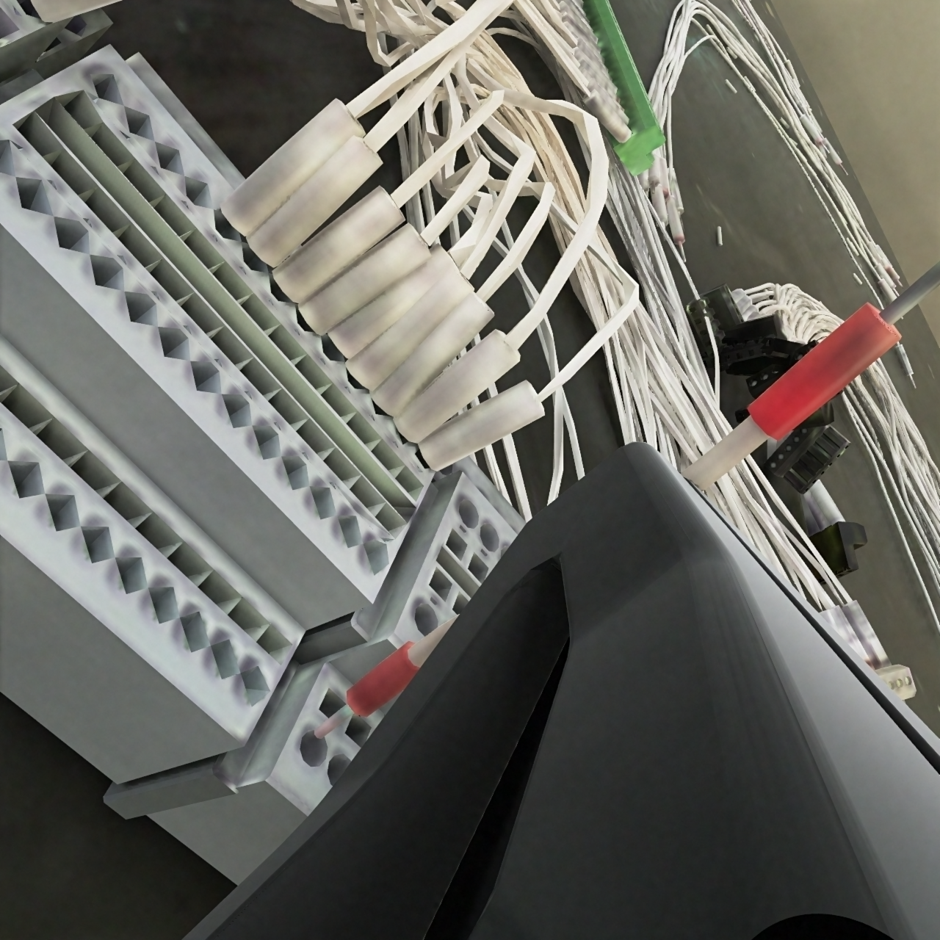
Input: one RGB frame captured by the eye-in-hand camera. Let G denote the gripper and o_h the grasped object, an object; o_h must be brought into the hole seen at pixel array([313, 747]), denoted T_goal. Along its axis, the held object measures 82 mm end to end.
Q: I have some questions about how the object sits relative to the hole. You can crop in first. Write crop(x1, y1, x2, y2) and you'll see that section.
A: crop(150, 460, 570, 880)
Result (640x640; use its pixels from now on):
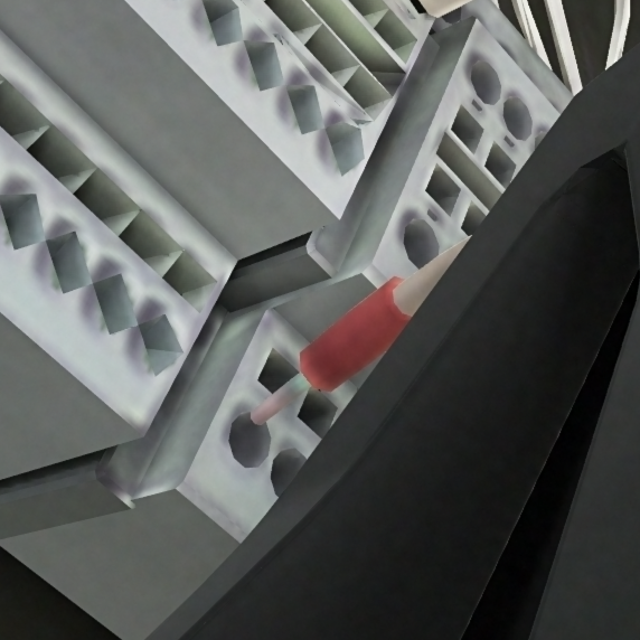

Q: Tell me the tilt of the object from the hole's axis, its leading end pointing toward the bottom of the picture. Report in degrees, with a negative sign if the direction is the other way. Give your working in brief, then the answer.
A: Leading end at (256, 417)
20 mm back along its center line: (423, 290)
If it were straight, that would be at (459, 358)
The difference has a component of 75.0 px toward the top of the picture
At about 15.39 px/mm, that's 75.0 / 15.39 = 4.9 mm
Its tail end leans asin(4.9 / 20) = 14° that way, so its leading end points toward the bottom of the picture
So: 14

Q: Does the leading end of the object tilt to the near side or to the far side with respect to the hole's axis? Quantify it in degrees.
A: Far side, 3°

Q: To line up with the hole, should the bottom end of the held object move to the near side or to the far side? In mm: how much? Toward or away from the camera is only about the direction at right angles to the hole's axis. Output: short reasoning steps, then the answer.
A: Leading end at (256, 417), hole at (249, 439)
Gap along the axis ≈ 9.9 mm
Pushed straight in, it lands at (170, 442)
Its miss has a component of 77.5 px to the near side
Scale that way ≈ 9.81 px/mm
Offset = 77.5 / 9.81 = 7.9 mm
So: Far side, 7.9 mm

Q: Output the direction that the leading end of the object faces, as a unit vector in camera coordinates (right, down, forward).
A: [-0.64, 0.56, 0.53]

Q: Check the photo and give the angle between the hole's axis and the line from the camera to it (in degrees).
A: 42°

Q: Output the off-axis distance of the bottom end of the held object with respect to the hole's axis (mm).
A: 8.0 mm
